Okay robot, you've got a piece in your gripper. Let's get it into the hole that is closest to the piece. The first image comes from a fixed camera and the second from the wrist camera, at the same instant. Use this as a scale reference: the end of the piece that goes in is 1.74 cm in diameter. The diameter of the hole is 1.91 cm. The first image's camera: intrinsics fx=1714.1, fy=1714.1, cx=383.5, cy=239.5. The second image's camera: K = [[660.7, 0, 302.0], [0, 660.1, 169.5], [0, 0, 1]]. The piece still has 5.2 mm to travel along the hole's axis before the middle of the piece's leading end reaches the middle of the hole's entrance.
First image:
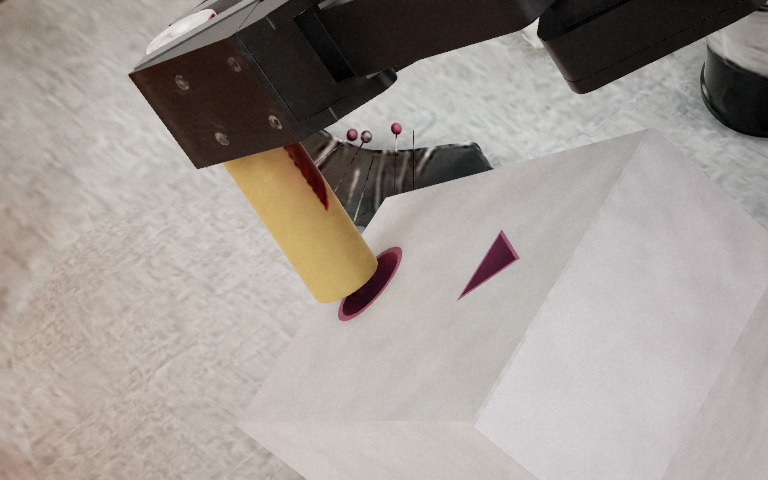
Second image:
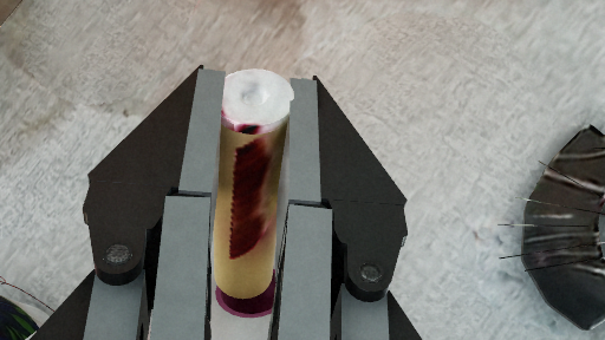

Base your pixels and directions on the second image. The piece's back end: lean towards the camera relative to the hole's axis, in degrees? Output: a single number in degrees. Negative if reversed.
16

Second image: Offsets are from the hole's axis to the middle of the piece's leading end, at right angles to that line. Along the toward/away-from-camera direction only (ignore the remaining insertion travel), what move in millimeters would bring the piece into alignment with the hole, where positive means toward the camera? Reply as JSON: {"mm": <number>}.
{"mm": 1.8}

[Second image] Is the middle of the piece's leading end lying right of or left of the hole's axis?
Left

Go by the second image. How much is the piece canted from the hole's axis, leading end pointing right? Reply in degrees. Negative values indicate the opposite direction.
-4

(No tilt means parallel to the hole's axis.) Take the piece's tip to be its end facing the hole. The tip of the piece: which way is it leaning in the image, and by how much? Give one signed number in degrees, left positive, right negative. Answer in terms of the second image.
4°
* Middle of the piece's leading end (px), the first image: (347, 280)
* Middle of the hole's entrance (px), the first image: (369, 283)
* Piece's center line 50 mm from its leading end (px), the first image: (231, 107)
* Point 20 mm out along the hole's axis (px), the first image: (306, 231)
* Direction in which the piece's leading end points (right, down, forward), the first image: [0.51, 0.78, 0.37]
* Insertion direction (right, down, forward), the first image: [0.73, 0.61, 0.30]
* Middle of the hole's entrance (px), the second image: (252, 290)
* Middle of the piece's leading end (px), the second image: (243, 273)
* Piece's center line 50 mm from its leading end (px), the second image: (250, 160)
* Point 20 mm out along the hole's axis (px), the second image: (250, 237)
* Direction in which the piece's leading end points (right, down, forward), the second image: [-0.10, 0.66, 0.75]
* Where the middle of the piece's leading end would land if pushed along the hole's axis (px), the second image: (244, 286)
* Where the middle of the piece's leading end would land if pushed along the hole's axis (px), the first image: (363, 294)
